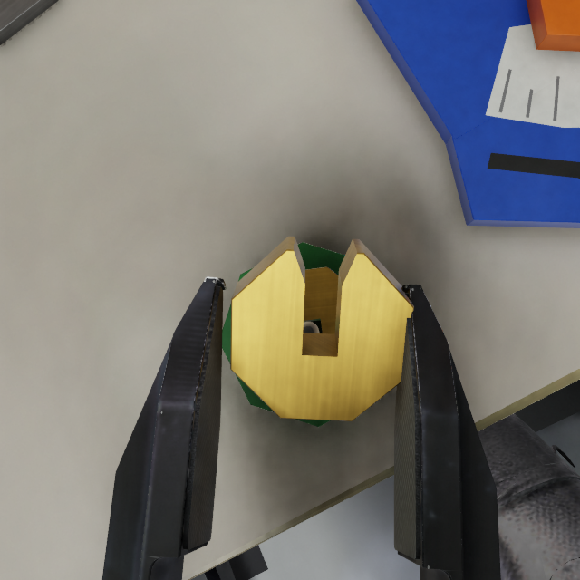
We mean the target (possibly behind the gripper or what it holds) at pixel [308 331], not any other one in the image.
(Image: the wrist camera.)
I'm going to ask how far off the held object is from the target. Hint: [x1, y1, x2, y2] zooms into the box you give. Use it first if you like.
[190, 180, 450, 440]
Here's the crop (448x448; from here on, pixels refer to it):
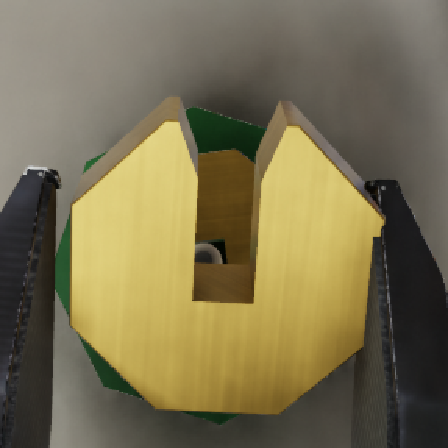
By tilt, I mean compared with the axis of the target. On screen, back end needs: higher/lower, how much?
Higher, 21.2°
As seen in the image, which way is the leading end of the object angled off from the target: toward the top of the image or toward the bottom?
top
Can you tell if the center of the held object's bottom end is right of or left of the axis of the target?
right
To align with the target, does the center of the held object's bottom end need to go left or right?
left
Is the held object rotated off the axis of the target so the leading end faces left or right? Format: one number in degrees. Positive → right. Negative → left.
-1.2
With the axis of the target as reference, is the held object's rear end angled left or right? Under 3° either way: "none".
none
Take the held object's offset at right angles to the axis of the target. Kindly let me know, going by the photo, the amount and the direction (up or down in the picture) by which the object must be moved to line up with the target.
Down, 2.6 mm
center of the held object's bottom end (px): (222, 237)
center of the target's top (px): (203, 260)
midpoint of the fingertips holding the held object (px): (228, 174)
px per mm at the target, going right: 6.8
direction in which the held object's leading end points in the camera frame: [0.03, -0.28, 0.96]
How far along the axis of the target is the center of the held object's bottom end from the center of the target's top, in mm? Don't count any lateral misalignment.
Unclear when looking along the axis: about 14 to 31 mm. A side view would help.
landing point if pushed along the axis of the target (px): (222, 243)
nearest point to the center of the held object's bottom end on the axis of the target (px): (199, 257)
